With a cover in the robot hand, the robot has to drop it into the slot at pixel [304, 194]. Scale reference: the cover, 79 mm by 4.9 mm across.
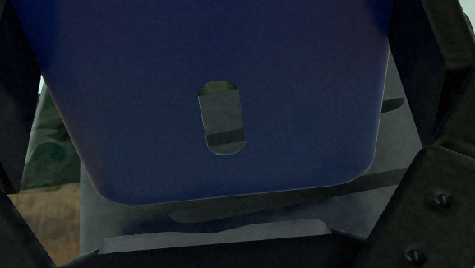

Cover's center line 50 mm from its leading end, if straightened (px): (210, 51)
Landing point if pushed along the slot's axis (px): (235, 201)
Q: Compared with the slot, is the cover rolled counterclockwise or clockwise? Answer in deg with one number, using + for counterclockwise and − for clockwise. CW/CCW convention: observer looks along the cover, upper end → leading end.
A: -5.9
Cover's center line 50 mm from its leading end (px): (215, 71)
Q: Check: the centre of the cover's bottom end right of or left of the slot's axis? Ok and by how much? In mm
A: Left, 20 mm
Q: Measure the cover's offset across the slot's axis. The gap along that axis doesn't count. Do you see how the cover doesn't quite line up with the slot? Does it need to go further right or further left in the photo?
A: It needs to go further right.
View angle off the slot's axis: 41.3°
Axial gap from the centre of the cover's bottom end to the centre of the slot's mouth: 4 mm
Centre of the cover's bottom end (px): (234, 192)
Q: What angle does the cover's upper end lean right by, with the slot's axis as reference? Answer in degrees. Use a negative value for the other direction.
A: 1.1
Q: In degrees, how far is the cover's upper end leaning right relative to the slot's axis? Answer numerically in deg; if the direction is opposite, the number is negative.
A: 1.1
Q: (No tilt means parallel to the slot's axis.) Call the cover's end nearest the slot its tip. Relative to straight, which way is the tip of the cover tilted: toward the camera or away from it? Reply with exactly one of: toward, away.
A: away
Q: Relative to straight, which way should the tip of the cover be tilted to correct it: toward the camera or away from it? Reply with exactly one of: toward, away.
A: toward
